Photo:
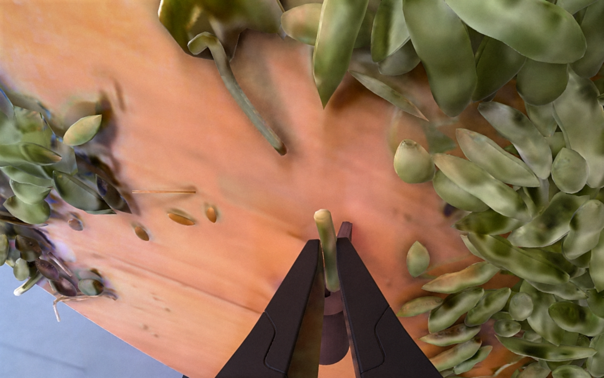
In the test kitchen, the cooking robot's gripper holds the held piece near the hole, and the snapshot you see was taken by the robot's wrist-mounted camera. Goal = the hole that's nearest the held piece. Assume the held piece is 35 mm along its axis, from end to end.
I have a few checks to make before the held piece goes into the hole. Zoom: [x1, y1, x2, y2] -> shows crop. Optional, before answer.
[280, 220, 390, 330]
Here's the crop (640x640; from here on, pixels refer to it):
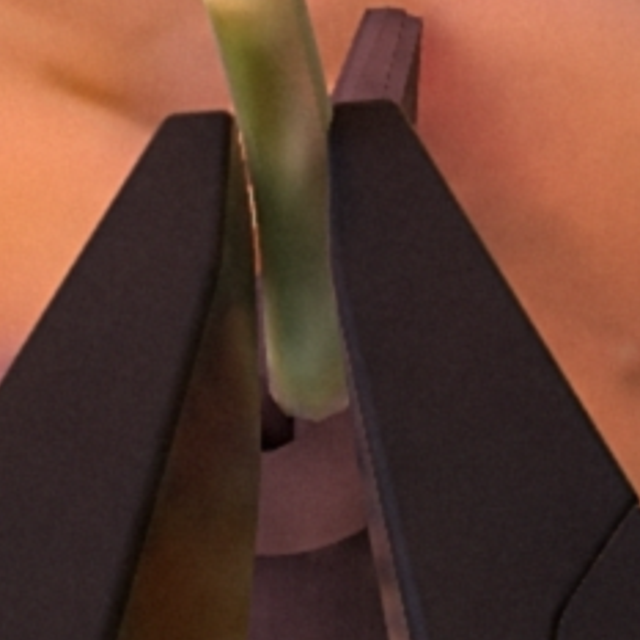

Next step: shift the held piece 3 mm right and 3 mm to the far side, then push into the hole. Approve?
No. That move goes the wrong way. Tilt the held piece's rear end 6.6 degrees right, pivoting on its leading end. Move the held piece 3 mm left and 3 mm to the far side. Then guide it straight in.
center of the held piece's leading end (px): [312, 389]
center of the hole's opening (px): [259, 413]
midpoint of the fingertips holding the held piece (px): [284, 167]
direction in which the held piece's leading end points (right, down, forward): [0.15, 0.82, 0.55]
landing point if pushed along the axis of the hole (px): [311, 456]
